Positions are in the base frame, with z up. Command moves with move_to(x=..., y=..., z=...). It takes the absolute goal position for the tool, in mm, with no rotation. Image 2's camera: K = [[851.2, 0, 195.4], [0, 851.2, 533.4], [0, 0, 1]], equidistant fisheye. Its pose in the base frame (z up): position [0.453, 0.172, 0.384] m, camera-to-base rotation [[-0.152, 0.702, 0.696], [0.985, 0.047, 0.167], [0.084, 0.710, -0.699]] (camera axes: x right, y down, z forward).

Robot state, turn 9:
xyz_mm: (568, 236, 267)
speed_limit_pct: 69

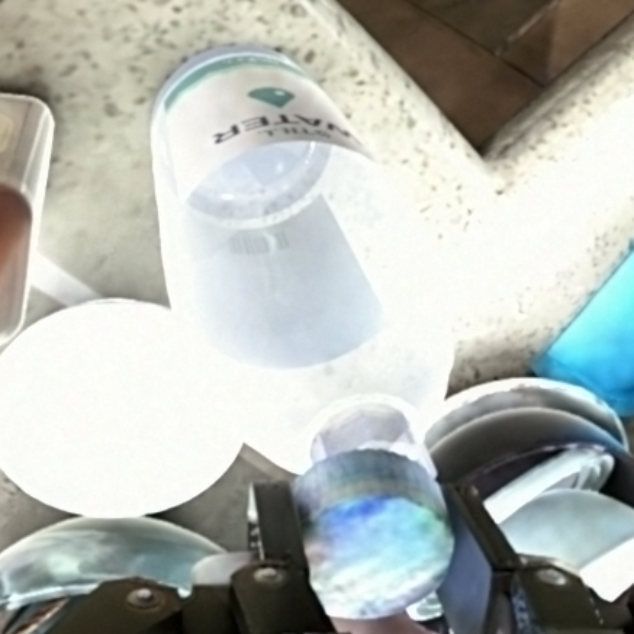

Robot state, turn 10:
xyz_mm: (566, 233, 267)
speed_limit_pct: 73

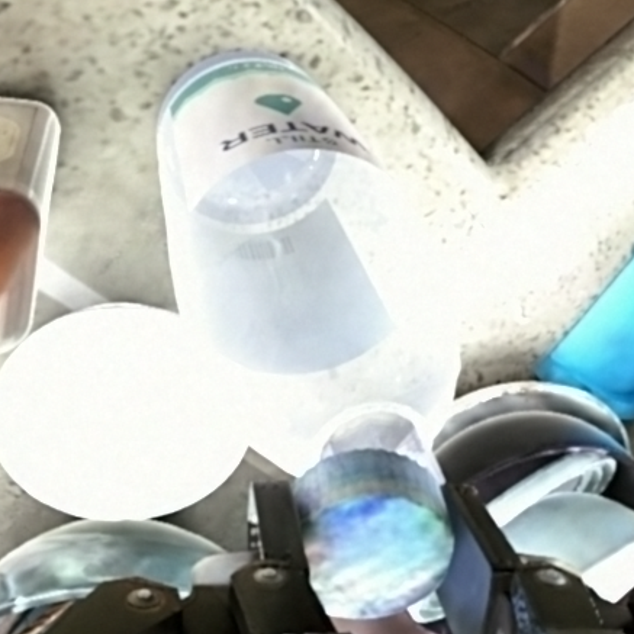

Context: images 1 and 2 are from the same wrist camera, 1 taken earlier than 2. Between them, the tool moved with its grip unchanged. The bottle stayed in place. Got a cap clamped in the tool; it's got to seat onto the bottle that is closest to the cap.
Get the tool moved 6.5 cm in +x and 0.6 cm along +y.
move_to(x=631, y=239, z=267)

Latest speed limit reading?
73%
